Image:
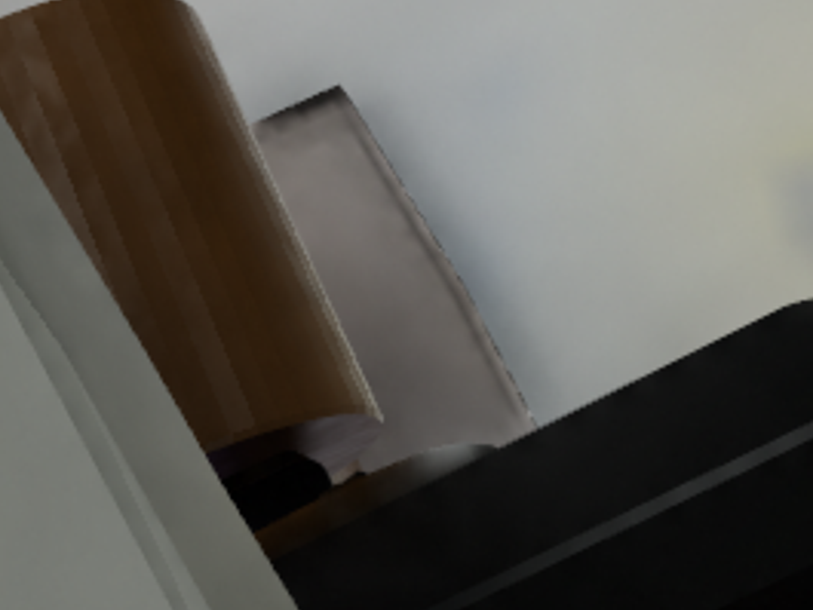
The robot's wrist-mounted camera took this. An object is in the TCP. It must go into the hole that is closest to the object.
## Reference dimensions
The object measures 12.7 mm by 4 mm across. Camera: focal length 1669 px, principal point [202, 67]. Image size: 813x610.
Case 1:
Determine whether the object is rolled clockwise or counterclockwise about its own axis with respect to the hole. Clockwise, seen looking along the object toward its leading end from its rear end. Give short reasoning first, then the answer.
Across its leading end, its midline runs from [177, 518] to [318, 452]
Matched to the hole, that would run from [180, 519] to [316, 451]
So it's rolled about 9° clockwise
Answer: clockwise

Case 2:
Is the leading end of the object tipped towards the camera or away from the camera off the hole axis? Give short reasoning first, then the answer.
If it were straight, the object would be seen about 78° from end-on
It's seen about 81° from end-on
Its rear end leans 81 - 78 = 3° away from the camera, so its leading end points towards the camera
Answer: towards

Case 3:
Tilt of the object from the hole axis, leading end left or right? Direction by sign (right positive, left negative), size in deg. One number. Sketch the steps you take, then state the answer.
Leading end at [248, 485]
10 mm back along its center line: [300, 604]
If it were straight, that would be at [297, 605]
The difference has a component of 3.1 px right
At about 12.81 px/mm, that's 3.1 / 12.81 = 0.2 mm
Its rear end leans asin(0.2 / 10) = 1° that way, so its leading end points left
Answer: -1

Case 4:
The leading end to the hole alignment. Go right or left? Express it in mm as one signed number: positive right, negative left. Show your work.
Leading end at [248, 485], hole at [207, 500]
Gap along the axis ≈ 0.6 mm
Pushed straight in, it lands at [245, 479]
Its miss has a component of 43.9 px right
Scale that way ≈ 12.35 px/mm
Offset = 43.9 / 12.35 = 3.6 mm
Answer: -3.6

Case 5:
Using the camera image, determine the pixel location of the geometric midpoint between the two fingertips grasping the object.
[308, 594]

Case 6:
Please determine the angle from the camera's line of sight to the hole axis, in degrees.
78 degrees

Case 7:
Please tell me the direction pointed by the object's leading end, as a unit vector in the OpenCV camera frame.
[-0.40, -0.84, 0.38]
